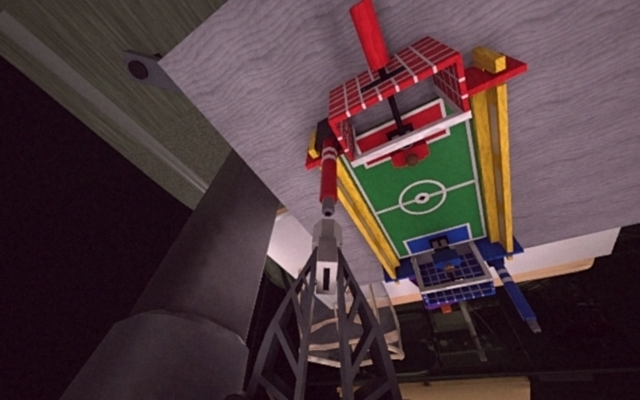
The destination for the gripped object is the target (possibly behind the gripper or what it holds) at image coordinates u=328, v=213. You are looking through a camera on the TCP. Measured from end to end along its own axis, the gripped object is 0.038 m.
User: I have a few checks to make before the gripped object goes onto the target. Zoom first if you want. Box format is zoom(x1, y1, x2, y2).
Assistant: zoom(260, 200, 370, 310)
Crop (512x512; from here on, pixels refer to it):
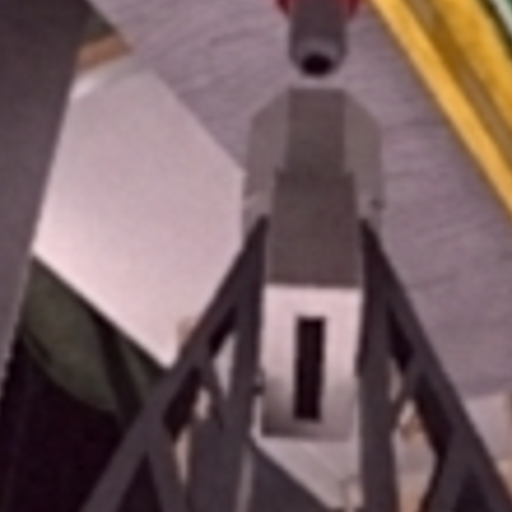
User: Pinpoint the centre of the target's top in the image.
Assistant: (317, 64)
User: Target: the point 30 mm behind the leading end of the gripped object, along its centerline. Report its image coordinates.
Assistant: (310, 309)
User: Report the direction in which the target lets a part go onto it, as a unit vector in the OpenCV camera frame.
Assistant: [0.04, -0.67, 0.74]
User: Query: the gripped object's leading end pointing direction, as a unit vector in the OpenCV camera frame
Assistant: [0.04, -0.47, 0.88]
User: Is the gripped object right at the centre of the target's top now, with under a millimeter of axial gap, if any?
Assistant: No
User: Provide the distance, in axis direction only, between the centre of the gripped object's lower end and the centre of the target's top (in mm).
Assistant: 17 mm
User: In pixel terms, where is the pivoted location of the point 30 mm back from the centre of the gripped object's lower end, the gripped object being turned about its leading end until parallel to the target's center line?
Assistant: (309, 355)
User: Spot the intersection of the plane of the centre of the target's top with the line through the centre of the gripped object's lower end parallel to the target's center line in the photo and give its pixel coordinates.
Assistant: (316, 46)
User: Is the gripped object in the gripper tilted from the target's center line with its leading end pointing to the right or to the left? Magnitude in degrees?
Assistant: Left, 0.1 degrees
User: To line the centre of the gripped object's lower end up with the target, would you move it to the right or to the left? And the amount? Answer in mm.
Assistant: 0 mm
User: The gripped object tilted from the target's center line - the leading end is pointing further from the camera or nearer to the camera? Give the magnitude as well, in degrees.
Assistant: Further, 14.1 degrees
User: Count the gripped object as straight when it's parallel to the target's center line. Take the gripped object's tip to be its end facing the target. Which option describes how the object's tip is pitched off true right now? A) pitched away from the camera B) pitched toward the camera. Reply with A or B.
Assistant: A
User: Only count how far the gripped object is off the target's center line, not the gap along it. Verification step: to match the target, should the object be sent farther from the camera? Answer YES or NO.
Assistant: YES
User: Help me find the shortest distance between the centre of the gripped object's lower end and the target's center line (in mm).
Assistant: 3 mm
